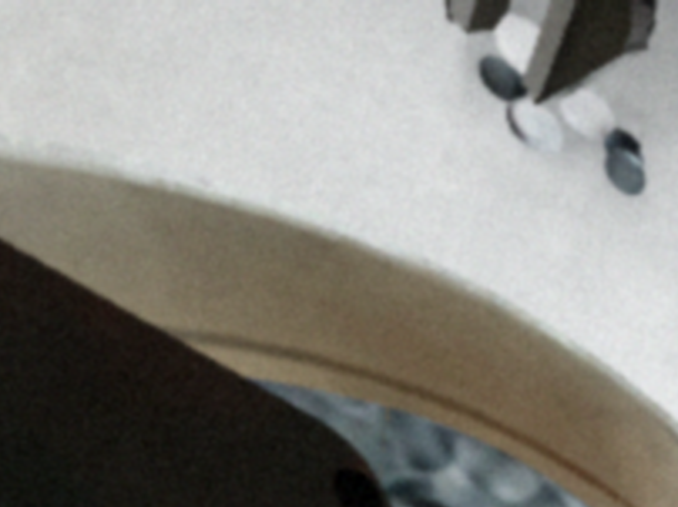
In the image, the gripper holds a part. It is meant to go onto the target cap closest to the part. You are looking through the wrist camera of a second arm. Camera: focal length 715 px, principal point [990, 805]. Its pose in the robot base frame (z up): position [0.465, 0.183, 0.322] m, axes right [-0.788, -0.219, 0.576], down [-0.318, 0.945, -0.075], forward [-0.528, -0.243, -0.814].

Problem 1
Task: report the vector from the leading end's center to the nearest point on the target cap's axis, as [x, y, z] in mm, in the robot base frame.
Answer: [-5.7, 4.5, 0.0]

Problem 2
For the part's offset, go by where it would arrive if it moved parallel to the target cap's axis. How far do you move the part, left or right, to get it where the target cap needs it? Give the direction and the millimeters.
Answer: 4.2 mm right

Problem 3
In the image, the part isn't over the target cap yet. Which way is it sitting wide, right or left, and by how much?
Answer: Left, 4.2 mm

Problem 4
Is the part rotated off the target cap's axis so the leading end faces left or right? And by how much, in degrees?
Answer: Right, 1 degree

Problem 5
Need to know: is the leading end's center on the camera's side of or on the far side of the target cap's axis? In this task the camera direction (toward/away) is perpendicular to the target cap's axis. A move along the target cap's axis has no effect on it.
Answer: Far side

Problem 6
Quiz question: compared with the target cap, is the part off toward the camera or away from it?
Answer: Away from it

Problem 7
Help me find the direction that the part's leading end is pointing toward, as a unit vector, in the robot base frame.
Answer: [0.01, -0.10, -0.99]

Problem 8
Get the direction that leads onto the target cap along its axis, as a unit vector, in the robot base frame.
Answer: [0.00, 0.00, -1.00]

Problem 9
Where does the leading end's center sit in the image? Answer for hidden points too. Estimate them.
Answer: [526, 49]

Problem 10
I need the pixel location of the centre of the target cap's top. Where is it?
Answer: [535, 123]

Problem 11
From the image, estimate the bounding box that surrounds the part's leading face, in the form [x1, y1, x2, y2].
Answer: [495, 19, 556, 79]

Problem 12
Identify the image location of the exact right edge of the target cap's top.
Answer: [563, 137]

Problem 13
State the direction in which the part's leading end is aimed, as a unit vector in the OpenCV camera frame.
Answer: [-0.56, -0.02, 0.83]

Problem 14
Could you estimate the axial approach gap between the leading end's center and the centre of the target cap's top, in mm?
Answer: 22.8 mm

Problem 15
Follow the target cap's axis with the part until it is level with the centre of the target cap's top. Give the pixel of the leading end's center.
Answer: [523, 103]

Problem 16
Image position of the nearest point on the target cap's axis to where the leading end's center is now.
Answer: [538, 71]
